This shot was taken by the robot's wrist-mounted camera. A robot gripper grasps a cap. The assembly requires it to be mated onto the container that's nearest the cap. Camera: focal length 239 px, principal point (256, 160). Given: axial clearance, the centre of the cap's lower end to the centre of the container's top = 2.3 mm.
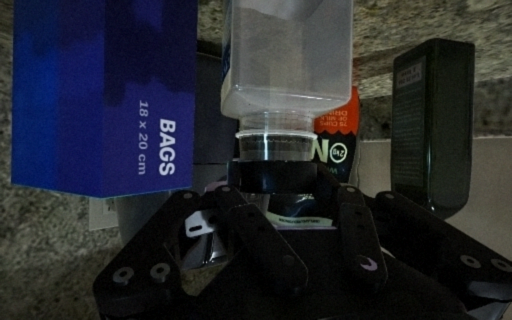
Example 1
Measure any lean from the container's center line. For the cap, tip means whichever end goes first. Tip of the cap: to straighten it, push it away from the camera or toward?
Toward
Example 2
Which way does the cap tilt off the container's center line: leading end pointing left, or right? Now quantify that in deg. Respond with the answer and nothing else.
Left, 1°
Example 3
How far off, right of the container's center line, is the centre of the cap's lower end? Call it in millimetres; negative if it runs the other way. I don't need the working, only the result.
0.7
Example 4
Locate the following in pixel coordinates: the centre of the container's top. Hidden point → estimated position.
(275, 160)
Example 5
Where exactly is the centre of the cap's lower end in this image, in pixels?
(276, 163)
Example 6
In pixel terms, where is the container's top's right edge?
(311, 161)
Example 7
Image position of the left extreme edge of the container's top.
(240, 159)
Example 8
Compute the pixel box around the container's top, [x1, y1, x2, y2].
[240, 159, 311, 161]
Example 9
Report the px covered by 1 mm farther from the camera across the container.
0.0
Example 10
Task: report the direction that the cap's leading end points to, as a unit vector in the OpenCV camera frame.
[0.02, -1.00, 0.06]
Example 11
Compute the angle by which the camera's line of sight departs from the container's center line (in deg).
90°
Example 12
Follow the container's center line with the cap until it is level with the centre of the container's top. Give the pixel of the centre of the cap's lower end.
(276, 160)
